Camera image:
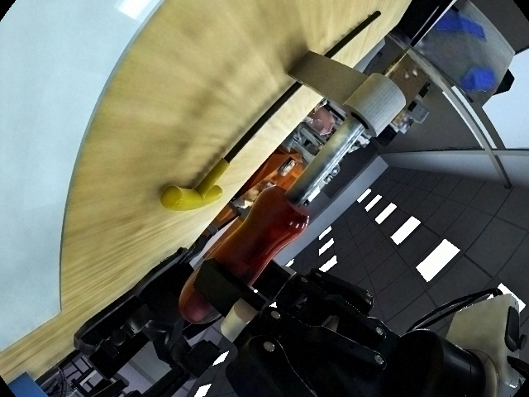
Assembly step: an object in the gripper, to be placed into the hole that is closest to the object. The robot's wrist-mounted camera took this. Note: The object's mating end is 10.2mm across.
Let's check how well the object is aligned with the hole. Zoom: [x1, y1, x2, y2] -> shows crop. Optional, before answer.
[290, 90, 390, 190]
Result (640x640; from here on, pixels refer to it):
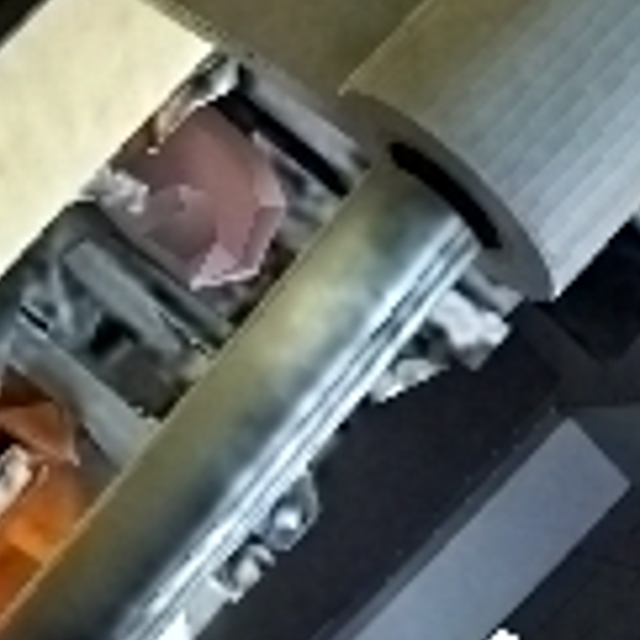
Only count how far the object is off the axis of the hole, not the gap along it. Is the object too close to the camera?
No.
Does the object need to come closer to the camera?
Yes.
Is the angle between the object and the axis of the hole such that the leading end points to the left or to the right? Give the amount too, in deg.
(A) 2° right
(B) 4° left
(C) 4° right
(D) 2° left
B
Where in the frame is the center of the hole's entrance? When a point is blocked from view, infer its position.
(444, 196)
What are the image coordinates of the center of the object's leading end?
(428, 204)
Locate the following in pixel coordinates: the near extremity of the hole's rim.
(458, 182)
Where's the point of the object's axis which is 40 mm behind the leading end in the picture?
(92, 607)
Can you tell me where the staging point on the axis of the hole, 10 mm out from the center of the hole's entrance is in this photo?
(355, 291)
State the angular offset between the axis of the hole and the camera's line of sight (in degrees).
76°
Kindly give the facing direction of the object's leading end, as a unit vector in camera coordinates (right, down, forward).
[0.61, -0.74, -0.30]
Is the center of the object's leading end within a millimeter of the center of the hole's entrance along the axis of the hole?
yes
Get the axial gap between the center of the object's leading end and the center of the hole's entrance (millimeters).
0.7 mm
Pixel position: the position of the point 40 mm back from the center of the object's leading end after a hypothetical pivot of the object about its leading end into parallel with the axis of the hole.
(65, 584)
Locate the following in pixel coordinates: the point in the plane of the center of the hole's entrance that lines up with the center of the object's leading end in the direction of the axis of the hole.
(434, 198)
